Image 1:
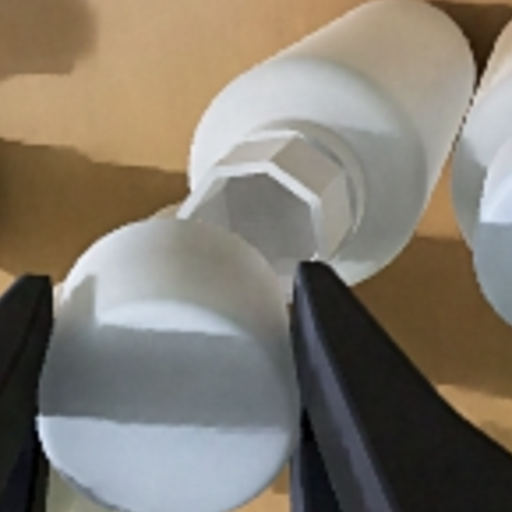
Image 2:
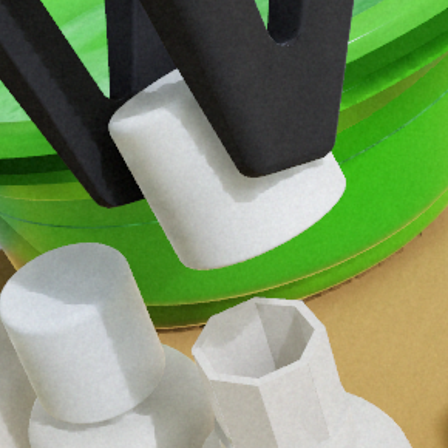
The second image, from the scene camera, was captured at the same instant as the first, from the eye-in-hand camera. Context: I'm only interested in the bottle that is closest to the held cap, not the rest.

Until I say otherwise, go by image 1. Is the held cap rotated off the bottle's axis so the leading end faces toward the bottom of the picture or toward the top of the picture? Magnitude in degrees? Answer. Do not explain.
up, 3°
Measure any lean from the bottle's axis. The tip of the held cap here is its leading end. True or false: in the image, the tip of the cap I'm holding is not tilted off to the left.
False
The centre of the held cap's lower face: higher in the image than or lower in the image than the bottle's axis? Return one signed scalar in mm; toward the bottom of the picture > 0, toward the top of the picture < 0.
5
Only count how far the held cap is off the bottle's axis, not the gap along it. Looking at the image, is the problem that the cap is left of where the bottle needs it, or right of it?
It's left of it.
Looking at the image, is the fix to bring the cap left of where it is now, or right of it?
The fix is to bring it right.
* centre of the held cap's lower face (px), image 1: (173, 321)
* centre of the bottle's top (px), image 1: (252, 235)
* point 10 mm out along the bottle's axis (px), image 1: (229, 260)
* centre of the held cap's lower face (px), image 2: (261, 220)
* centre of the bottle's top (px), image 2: (256, 339)
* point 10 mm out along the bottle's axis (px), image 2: (239, 287)
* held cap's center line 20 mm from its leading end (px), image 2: (194, 97)
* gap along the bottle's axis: 19 mm
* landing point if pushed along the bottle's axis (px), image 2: (292, 325)
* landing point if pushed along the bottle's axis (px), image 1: (224, 266)
